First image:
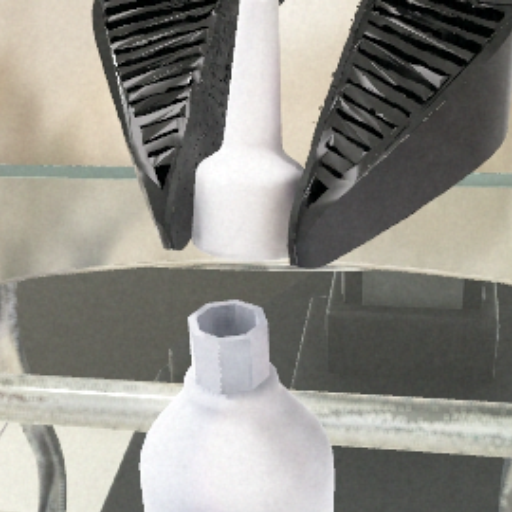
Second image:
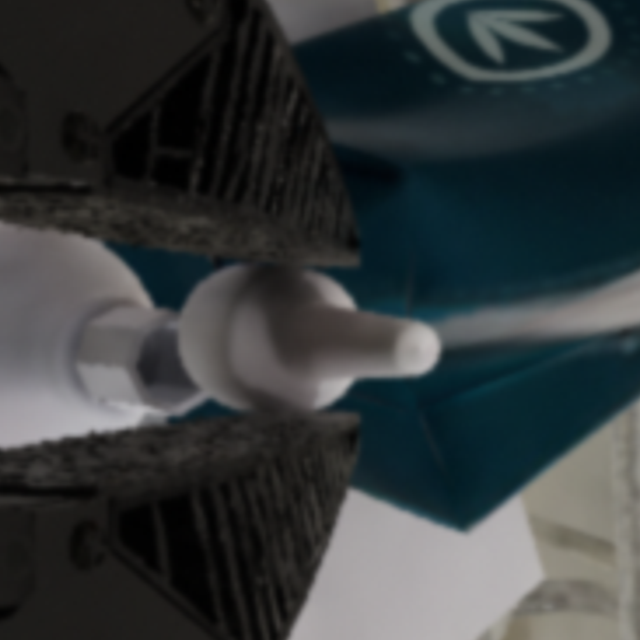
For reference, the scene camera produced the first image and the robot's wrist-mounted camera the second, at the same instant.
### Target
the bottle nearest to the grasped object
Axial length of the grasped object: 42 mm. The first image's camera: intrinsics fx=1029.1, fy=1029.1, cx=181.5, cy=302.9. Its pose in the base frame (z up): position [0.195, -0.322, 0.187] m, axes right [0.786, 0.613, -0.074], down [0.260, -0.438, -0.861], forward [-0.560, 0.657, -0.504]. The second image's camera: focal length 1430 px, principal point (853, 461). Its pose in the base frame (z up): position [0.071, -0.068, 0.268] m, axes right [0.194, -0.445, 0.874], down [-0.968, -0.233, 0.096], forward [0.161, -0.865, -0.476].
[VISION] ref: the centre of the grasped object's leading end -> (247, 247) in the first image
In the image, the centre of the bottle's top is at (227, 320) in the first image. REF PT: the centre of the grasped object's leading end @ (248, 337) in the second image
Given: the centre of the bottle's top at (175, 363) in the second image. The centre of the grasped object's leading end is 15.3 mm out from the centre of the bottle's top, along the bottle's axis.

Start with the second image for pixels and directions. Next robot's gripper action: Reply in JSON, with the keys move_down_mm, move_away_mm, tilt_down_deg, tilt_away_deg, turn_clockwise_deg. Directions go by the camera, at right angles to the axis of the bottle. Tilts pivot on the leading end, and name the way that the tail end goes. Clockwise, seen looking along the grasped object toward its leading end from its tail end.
{"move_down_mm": 4.4, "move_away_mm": 0.5, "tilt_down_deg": 0, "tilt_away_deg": 13, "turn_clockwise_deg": 0}
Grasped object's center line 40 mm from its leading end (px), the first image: (259, 7)
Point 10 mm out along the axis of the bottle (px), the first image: (224, 272)
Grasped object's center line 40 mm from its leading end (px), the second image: (409, 347)
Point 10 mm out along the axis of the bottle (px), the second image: (222, 368)
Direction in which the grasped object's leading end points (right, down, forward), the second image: [-0.74, -0.09, 0.66]
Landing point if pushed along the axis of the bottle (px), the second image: (174, 331)
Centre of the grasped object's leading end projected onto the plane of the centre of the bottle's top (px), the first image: (251, 322)
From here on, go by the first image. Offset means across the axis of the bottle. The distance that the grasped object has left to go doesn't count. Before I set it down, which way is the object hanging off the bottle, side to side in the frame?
Right
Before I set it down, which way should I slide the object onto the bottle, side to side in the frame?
Left
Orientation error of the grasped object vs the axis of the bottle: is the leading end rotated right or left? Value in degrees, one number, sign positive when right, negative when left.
-5
